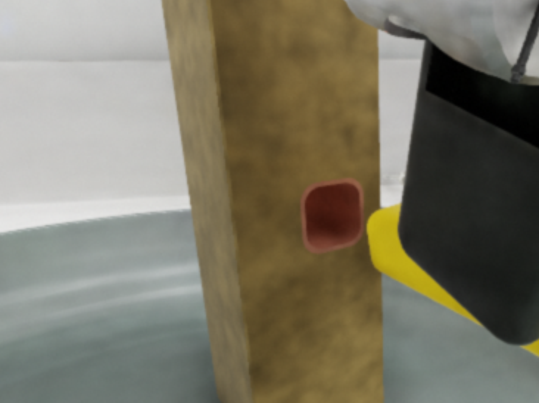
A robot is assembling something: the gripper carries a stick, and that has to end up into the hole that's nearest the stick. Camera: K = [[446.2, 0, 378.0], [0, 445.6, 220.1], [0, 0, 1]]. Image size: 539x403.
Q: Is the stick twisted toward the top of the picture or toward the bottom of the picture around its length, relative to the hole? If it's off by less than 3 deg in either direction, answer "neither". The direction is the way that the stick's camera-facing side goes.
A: down
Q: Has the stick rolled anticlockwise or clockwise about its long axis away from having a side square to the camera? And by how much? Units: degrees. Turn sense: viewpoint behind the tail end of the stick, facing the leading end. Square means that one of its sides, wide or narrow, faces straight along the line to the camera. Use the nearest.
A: 36 deg anticlockwise
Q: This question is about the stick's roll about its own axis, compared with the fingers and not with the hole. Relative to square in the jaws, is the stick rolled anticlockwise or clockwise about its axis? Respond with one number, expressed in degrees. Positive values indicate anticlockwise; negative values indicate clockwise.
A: 3
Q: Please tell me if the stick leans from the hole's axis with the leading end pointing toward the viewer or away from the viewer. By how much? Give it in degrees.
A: 1 deg away
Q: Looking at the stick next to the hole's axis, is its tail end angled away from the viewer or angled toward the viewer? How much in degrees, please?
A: 1 deg toward
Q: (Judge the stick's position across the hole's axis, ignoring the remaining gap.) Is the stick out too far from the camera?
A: Yes
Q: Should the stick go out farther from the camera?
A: No
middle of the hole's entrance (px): (334, 215)
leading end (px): (388, 232)
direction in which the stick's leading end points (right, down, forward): [-0.56, -0.21, 0.80]
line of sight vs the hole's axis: 32 deg
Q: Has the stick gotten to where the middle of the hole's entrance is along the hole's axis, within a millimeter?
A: no
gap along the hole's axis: 0.011 m
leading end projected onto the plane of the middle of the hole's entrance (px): (356, 219)
